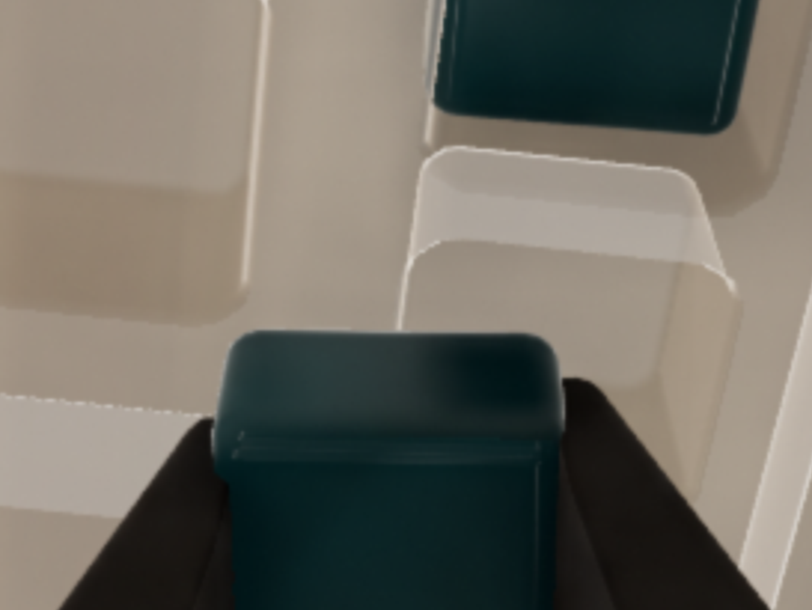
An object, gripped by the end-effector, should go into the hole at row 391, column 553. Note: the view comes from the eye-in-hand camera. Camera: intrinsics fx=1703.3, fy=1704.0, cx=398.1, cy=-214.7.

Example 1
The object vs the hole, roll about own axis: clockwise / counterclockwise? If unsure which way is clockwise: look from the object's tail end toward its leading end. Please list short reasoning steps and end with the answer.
Across its leading end, its midline runs from (236, 440) to (553, 444)
Matched to the hole, that would run from (236, 425) to (551, 459)
So it's rolled about 7° counterclockwise
Final answer: counterclockwise
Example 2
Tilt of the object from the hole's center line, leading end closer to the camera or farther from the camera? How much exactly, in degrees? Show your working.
Leading end at (394, 442)
10 mm back along its center line: (389, 571)
If it were straight, that would be at (390, 573)
The difference has a component of 1.5 px closer to the camera
At about 12.42 px/mm, that's 1.5 / 12.42 = 0.1 mm
Its tail end leans asin(0.1 / 10) = 1° that way, so its leading end points farther from the camera
Final answer: 1 degree farther
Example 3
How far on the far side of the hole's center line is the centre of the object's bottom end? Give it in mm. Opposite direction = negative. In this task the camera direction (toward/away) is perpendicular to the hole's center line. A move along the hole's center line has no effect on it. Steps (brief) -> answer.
Leading end at (394, 442), hole at (553, 391)
Gap along the axis ≈ 7.1 mm
Pushed straight in, it lands at (397, 362)
Its miss has a component of 30.5 px closer to the camera
Scale that way ≈ 11.38 px/mm
Offset = 30.5 / 11.38 = 2.7 mm
Final answer: -2.7
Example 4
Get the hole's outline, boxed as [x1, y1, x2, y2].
[372, 237, 749, 531]
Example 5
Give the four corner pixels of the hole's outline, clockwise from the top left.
(409, 237), (749, 273), (685, 531), (372, 500)
